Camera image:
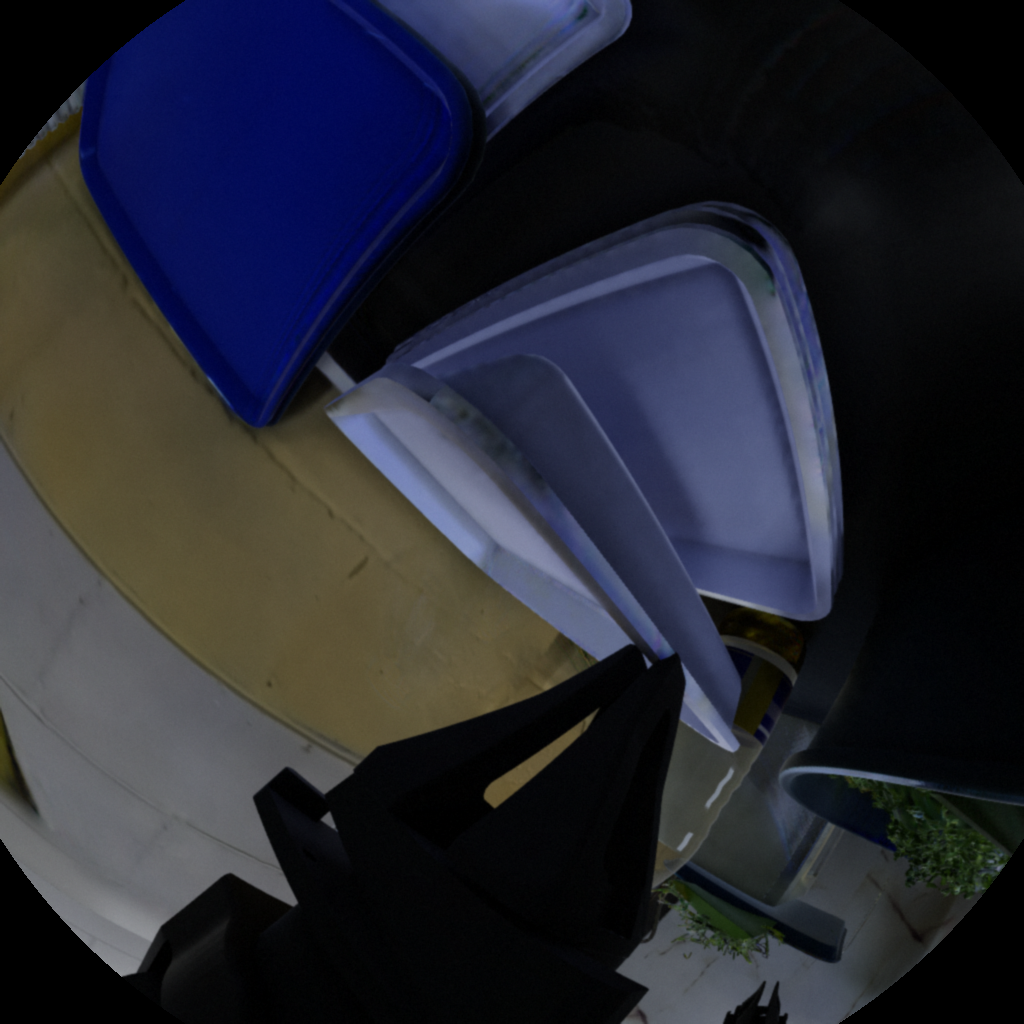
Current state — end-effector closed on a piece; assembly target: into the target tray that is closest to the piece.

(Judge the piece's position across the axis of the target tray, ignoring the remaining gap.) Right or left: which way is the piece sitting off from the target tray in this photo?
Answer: left
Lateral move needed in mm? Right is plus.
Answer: 15 mm
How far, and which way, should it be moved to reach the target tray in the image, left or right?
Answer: 15 mm right
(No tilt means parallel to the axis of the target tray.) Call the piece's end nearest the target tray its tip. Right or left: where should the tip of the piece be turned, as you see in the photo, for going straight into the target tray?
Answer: left
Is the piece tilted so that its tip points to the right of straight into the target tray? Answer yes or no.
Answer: yes
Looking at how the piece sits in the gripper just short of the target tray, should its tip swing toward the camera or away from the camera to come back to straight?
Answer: Its tip should swing 8° away from the camera.
